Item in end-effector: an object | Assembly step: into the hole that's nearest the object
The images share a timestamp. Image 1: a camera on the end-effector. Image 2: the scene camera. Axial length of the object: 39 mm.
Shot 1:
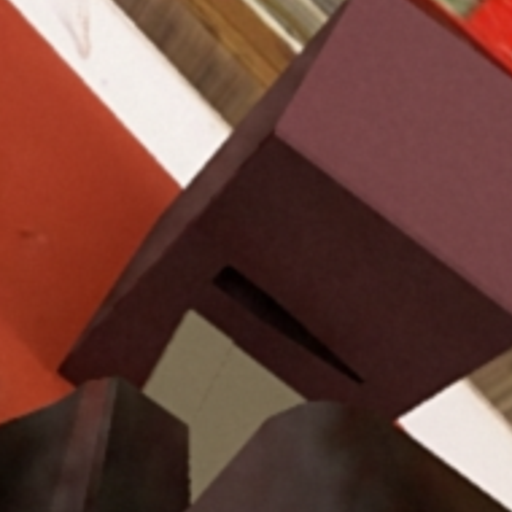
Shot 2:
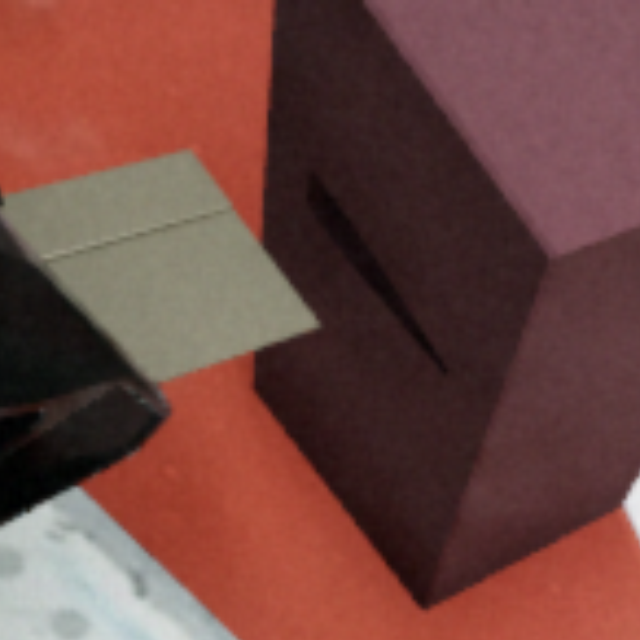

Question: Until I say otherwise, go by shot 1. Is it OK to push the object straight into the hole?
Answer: No. Shift the object 2.2 mm to the right and 6.9 mm away from the viewer. Then slide it straight in.
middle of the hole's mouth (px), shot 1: (290, 327)
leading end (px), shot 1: (254, 361)
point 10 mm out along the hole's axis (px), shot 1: (261, 389)
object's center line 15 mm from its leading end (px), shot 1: (201, 471)
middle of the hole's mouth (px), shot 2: (378, 280)
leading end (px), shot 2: (256, 240)
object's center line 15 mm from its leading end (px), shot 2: (104, 286)
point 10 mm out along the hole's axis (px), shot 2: (294, 310)
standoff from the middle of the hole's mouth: 11.7 mm
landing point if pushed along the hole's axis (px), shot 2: (361, 207)
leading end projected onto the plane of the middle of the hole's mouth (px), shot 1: (289, 288)
